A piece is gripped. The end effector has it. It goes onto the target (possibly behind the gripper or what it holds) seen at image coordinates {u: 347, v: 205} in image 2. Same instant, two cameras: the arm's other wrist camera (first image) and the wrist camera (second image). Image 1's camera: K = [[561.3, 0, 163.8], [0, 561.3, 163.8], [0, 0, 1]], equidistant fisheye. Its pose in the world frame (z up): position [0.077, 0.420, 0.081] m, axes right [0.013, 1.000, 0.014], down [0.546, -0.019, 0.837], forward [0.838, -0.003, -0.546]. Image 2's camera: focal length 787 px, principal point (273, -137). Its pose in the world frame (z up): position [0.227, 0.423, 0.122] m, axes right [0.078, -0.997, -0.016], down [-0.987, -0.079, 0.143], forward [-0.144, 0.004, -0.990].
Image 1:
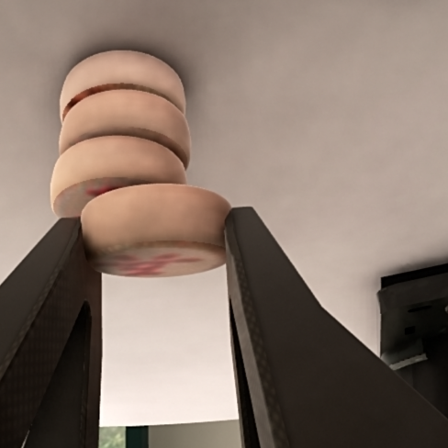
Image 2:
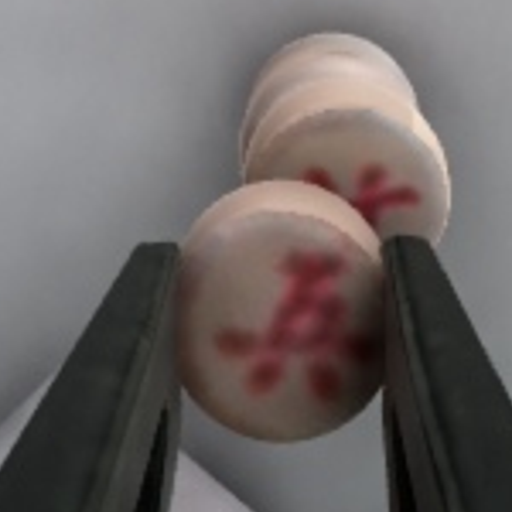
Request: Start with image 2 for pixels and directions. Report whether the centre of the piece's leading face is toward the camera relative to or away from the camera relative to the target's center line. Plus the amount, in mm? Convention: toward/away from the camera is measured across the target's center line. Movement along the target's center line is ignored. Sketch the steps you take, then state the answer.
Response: Image 2: leading end at (282, 283), target at (347, 205)
Image 1: leading end at (156, 207), target at (118, 214)
Let g be the gap along the axis, d the offset away from image 2's camera, and s the offset to the right in image 2
s ≈ -8.6 mm
In image 2 it looks 7.8 mm out along the axis: 0.53 g + 0.85 d + 0.06 s = 7.8
In image 1 it looks -1.3 mm out along the axis: 0.88 g - 0.46 d + 0.11 s = -1.3
Solving: g = 3.6 mm, d = 7.6 mm
So: Away, 7.6 mm

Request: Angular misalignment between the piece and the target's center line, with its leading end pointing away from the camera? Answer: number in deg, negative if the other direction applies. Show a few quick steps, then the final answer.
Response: If it were straight, the piece would be seen about 36° from end-on
It's seen about 26° from end-on
Its tail end leans 36 - 26 = 10° toward the camera, so its leading end points away from the camera
So: +10

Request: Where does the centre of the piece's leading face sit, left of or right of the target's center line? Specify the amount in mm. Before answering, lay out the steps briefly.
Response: Leading end at (282, 283), target at (347, 205)
Gap along the axis ≈ 3.5 mm
Pushed straight on, it lands at (282, 264)
Its miss has a component of 68.8 px left
Scale that way ≈ 7.97 px/mm
Offset = 68.8 / 7.97 = 8.6 mm
So: Left, 8.6 mm
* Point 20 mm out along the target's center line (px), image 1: (115, 314)
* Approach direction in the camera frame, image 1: [-0.01, -0.84, 0.55]
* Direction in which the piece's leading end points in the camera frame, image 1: [-0.04, -0.92, 0.40]
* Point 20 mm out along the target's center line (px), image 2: (363, 320)
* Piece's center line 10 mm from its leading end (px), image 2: (280, 329)
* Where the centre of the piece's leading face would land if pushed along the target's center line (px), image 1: (156, 190)

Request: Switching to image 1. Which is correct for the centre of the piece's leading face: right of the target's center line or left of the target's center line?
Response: Right

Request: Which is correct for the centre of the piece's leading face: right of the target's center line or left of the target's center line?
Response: Right
